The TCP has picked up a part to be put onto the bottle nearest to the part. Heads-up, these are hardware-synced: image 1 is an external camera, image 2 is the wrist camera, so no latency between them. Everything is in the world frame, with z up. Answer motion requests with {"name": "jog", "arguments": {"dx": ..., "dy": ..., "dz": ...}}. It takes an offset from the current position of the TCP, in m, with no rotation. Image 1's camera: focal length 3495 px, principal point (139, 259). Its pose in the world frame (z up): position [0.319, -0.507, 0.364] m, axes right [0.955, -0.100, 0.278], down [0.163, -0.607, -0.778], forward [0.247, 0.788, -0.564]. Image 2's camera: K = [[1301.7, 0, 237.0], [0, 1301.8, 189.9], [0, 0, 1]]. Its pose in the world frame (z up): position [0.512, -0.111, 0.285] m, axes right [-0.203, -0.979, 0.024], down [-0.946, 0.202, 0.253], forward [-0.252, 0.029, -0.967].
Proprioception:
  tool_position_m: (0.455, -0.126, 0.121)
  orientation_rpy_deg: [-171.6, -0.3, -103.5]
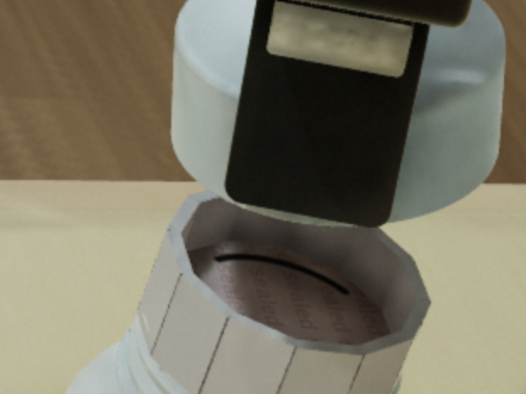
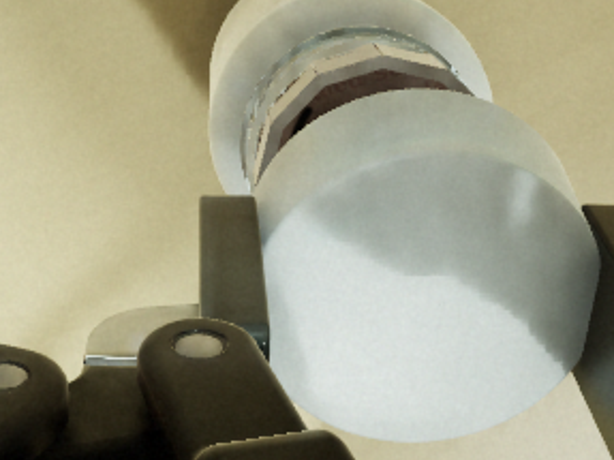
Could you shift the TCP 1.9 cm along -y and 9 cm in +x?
{"name": "jog", "arguments": {"dx": 0.090, "dy": -0.019, "dz": 0.000}}
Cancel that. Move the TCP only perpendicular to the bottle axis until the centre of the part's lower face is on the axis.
{"name": "jog", "arguments": {"dx": 0.002, "dy": 0.000, "dz": 0.000}}
